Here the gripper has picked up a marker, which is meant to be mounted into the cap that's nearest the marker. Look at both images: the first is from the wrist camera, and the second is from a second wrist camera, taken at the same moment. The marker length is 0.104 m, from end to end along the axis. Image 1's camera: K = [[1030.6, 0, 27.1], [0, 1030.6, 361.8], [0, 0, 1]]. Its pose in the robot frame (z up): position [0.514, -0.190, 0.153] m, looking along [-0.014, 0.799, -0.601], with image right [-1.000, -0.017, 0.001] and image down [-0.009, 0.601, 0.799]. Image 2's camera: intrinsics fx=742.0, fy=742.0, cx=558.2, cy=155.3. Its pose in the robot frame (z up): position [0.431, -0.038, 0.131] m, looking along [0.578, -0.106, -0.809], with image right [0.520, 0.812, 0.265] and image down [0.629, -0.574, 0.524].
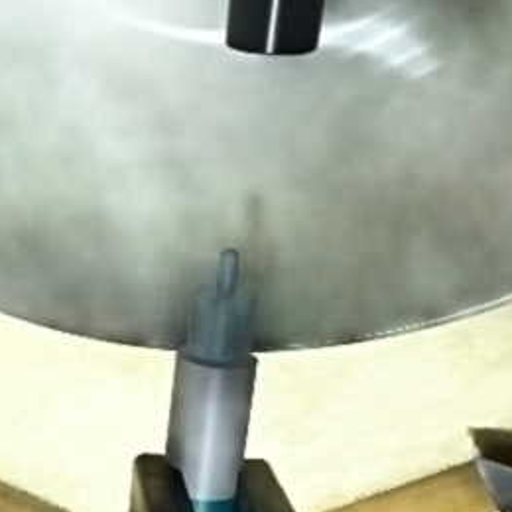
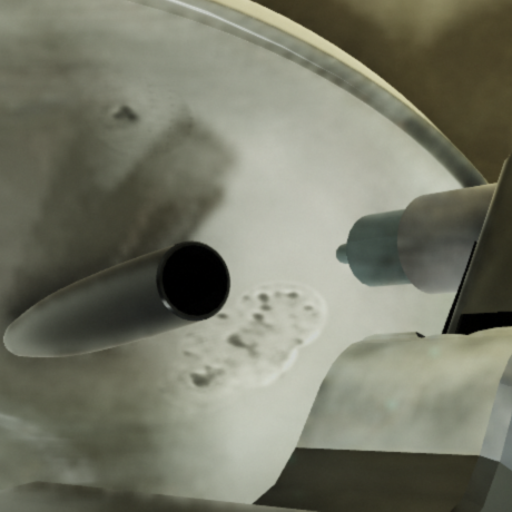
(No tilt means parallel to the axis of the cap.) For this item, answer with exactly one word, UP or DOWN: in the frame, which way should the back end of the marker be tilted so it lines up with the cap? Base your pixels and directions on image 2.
UP
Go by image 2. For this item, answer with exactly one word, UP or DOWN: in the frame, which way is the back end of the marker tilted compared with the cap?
DOWN
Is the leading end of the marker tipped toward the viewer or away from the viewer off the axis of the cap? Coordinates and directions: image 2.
away
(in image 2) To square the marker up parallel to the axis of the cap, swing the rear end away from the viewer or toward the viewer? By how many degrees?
4° away
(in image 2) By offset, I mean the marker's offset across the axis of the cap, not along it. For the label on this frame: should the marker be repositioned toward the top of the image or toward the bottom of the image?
Top
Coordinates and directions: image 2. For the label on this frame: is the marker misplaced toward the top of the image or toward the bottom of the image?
Bottom
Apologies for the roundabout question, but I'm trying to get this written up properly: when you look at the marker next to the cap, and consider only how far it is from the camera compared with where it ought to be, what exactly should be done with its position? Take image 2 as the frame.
Move it closer to the camera
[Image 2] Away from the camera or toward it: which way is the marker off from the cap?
away
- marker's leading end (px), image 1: [230, 248]
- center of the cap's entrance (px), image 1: [270, 47]
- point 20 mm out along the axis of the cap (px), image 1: [253, 190]
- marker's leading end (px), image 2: [339, 254]
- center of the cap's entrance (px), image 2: [196, 280]
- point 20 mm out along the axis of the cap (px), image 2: [286, 249]
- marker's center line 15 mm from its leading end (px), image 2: [422, 244]
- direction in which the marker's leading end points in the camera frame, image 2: [-0.84, 0.15, 0.52]
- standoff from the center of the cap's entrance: 28.3 mm
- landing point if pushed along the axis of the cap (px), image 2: [206, 296]
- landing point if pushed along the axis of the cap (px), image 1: [252, 48]
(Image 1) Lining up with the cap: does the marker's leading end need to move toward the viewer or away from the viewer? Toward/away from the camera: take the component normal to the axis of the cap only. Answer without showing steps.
away
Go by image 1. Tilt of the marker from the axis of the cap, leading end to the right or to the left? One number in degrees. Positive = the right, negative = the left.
+1
